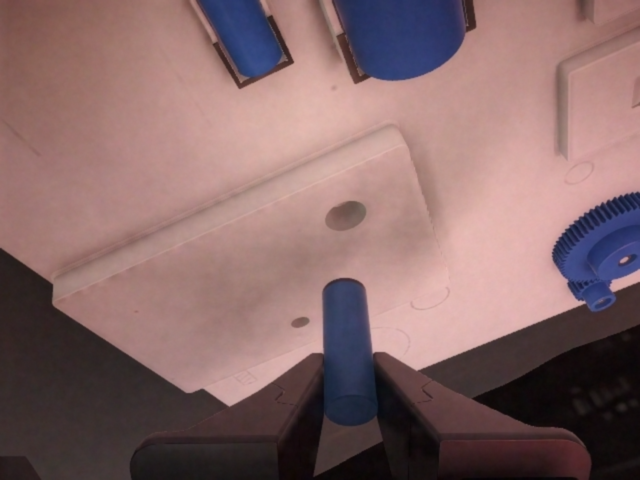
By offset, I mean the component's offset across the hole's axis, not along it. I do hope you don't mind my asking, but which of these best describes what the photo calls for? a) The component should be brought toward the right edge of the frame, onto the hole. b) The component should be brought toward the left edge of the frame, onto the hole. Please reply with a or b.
a

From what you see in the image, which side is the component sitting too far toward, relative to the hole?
The left

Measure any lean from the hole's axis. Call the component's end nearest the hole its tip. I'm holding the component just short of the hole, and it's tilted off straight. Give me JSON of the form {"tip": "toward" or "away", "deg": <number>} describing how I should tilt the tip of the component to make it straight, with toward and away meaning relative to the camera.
{"tip": "toward", "deg": 12.9}

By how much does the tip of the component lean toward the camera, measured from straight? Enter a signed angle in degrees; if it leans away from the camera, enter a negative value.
-12.9°

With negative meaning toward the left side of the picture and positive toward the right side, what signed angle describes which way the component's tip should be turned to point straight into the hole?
-10.3°

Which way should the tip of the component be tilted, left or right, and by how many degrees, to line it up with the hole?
Left, 10.3 degrees

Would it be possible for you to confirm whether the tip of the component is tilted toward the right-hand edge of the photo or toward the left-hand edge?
It is tilted toward the right-hand edge.
